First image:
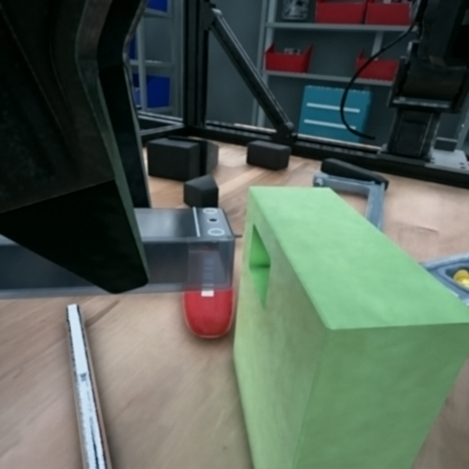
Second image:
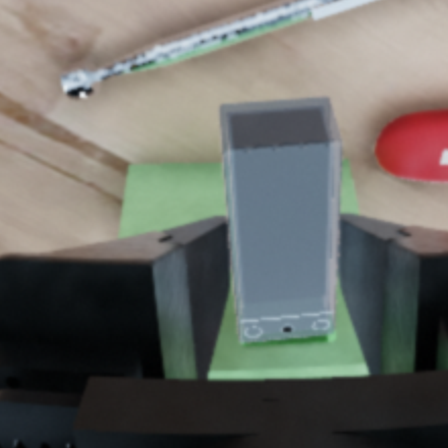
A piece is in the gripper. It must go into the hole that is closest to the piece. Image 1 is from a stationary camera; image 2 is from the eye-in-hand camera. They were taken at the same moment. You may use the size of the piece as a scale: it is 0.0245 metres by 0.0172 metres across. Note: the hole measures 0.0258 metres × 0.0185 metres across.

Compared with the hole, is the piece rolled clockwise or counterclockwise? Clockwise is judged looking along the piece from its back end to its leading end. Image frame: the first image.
Counterclockwise
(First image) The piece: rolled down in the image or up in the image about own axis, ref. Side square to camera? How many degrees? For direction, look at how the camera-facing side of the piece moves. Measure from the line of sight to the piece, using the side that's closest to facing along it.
Down, 26°
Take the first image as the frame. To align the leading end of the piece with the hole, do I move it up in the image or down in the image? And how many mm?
Down, 5.7 mm
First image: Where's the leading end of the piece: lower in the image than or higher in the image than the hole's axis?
Higher
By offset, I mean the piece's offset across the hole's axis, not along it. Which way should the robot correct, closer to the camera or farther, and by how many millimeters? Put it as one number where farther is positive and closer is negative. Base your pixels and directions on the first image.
+4.8 mm
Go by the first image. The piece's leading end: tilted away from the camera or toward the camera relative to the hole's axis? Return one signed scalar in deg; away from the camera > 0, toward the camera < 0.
0
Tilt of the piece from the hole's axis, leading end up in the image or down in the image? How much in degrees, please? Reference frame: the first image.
Up, 1°
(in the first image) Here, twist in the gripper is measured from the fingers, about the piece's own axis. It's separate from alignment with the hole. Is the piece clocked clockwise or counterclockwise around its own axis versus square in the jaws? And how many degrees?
Counterclockwise, 6°
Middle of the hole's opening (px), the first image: x=258, y=263
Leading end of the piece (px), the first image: x=228, y=246
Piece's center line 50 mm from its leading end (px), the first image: x=53, y=249
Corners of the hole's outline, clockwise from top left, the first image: x=253, y=221, x=271, y=260, x=264, y=312, x=248, y=266
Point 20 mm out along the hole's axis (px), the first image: x=196, y=265
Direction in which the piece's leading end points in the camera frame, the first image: [0.99, -0.01, 0.17]
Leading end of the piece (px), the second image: x=283, y=315
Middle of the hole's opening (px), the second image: x=286, y=317
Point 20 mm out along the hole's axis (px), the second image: x=286, y=270
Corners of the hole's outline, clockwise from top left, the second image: x=238, y=294, x=329, y=290, x=336, y=341, x=240, y=346
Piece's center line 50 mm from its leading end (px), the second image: x=279, y=172
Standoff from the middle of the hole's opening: 10.5 mm
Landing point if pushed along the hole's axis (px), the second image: x=283, y=338
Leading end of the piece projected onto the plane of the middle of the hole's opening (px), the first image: x=261, y=246
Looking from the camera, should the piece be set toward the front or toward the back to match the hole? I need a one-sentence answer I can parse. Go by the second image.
It should be set toward the back.
